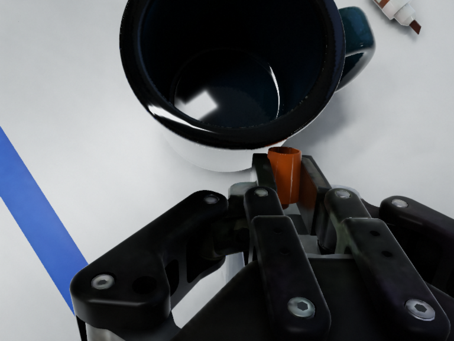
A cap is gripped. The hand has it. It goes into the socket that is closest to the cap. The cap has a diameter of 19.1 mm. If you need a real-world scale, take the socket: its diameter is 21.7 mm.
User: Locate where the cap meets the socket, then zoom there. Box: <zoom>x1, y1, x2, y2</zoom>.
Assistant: <zoom>190, 100, 330, 240</zoom>
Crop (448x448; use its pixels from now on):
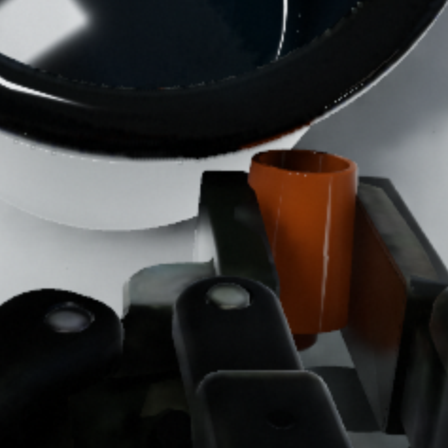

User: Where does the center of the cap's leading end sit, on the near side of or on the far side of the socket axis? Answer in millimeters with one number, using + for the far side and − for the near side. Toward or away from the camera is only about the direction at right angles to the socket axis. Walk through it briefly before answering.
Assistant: Leading end at (286, 343), socket at (345, 397)
Gap along the axis ≈ 6.6 mm
Pushed straight in, it lands at (283, 383)
Its miss has a component of 7.1 px to the far side
Scale that way ≈ 2.89 px/mm
Offset = 7.1 / 2.89 = 2.5 mm
Final answer: 2.5

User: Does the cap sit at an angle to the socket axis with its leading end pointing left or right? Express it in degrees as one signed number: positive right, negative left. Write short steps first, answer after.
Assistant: Leading end at (286, 343)
20 mm back along its center line: (298, 217)
If it were straight, that would be at (295, 217)
The difference has a component of 2.7 px right
At about 6.89 px/mm, that's 2.7 / 6.89 = 0.4 mm
Its tail end leans asin(0.4 / 20) = 1° that way, so its leading end points left
Final answer: -1

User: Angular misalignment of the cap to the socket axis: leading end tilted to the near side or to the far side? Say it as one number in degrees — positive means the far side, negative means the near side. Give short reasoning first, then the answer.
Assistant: Leading end at (286, 343)
20 mm back along its center line: (298, 217)
If it were straight, that would be at (295, 217)
The difference has a component of 0.9 px to the far side
At about 2.04 px/mm, that's 0.9 / 2.04 = 0.4 mm
Its tail end leans asin(0.4 / 20) = 1° that way, so its leading end points to the near side
Final answer: -1

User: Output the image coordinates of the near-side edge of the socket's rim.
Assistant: (344, 431)

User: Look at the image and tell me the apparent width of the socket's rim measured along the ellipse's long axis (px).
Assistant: 147 px

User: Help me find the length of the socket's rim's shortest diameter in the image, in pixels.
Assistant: 64 px

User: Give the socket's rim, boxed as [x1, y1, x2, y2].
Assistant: [272, 365, 419, 432]

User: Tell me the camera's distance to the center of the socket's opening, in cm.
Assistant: 17.4 cm

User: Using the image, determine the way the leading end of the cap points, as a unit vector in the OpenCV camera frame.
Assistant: [-0.05, 0.95, 0.30]

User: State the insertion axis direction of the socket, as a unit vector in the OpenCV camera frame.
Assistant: [-0.02, 0.95, 0.31]

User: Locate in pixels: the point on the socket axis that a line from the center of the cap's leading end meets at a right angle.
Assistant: (349, 356)
